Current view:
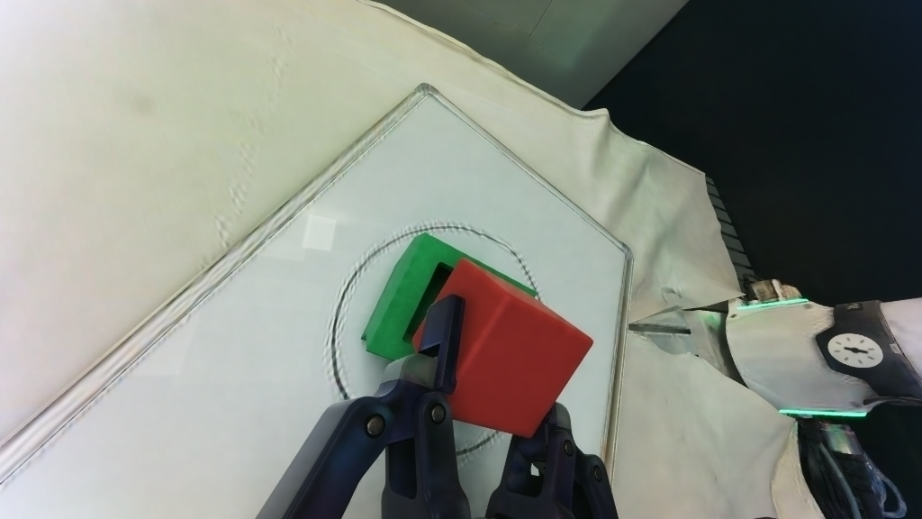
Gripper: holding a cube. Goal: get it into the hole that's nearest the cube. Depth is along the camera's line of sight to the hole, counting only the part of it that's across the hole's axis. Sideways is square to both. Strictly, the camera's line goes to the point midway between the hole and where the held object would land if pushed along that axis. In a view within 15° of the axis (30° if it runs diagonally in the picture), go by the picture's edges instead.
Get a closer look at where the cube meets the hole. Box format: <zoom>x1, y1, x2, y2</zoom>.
<zoom>340, 170, 560, 390</zoom>
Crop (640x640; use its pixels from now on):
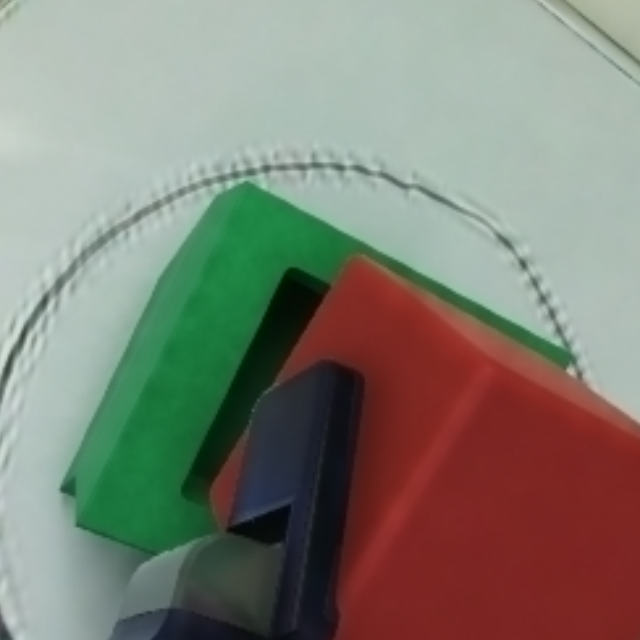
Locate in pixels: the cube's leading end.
(387, 423)
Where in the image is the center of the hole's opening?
(340, 425)
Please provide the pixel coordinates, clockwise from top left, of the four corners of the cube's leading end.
(350, 248), (551, 360), (419, 571), (204, 492)
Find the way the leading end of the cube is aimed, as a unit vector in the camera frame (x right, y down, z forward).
[-0.32, -0.27, 0.91]
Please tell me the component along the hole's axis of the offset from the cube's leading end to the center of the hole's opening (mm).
25.4 mm
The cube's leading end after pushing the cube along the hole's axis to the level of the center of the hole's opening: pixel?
(345, 400)
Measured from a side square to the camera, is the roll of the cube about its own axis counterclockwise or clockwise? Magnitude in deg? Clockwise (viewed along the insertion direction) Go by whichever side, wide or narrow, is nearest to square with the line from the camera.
Counterclockwise, 23°
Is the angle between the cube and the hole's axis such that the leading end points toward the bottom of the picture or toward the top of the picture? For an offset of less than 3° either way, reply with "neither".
Up
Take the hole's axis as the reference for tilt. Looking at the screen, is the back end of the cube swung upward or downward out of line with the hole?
downward
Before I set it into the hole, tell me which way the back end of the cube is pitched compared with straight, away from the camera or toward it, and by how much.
Away from the camera by 9°
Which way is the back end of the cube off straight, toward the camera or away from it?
Away from the camera, by 9°.
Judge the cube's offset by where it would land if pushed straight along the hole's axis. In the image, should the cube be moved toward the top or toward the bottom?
Bottom
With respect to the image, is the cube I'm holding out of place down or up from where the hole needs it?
up
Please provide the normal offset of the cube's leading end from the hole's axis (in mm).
5.5 mm
